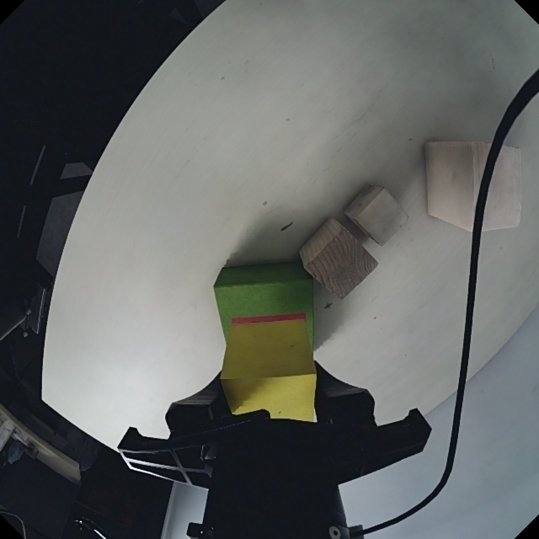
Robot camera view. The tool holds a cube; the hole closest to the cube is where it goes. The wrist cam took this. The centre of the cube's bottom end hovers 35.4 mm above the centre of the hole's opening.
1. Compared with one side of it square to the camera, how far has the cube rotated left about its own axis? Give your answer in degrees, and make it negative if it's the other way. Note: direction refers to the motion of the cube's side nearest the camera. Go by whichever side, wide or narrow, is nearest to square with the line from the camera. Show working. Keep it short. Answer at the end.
Across its leading end, its midline runs from (235, 351) to (304, 346)
Square to the camera, that would run from (235, 349) to (304, 347)
So it's rolled about 3° left
Final answer: +3

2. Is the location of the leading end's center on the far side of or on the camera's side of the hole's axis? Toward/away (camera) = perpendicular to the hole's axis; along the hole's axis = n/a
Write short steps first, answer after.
Leading end at (269, 349), hole at (271, 344)
Gap along the axis ≈ 35.4 mm
Pushed straight in, it lands at (269, 325)
Its miss has a component of 19.1 px towards the camera
Scale that way ≈ 0.78 px/mm
Offset = 19.1 / 0.78 = 24.5 mm
Final answer: camera's side

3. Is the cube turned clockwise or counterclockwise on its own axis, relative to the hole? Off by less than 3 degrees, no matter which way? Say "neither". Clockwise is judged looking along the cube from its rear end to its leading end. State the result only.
neither
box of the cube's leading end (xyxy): [229, 318, 304, 374]
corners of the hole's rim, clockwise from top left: (237, 322), (299, 318), (301, 363), (246, 366)
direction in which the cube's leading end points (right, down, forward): [-0.02, -0.39, 0.92]
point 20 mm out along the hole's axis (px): (271, 357)
